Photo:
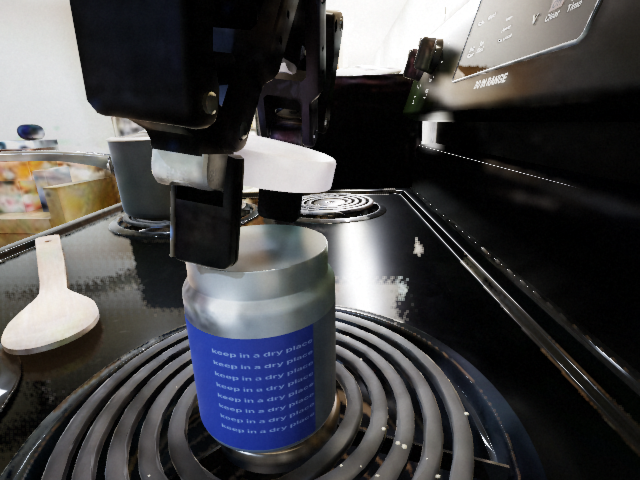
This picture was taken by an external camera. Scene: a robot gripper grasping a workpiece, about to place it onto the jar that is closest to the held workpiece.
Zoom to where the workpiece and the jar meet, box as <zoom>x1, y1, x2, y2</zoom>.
<zoom>80, 70, 320, 310</zoom>
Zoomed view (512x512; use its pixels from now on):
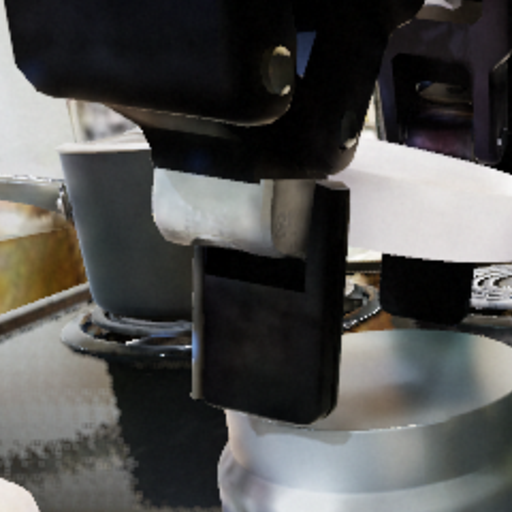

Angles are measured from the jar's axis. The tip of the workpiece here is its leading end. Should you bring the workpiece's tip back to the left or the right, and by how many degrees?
The right, 14°

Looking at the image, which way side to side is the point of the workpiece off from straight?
Left

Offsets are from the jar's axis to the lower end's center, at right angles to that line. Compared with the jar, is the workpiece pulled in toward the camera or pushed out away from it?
Pushed out

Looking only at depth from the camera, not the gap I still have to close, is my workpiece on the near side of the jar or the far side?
It's on the far side.
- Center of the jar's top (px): [380, 369]
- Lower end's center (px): [368, 214]
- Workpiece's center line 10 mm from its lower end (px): [376, 161]
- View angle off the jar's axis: 72 degrees
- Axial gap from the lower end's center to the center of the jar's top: 29.1 mm
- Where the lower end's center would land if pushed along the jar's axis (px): [381, 358]
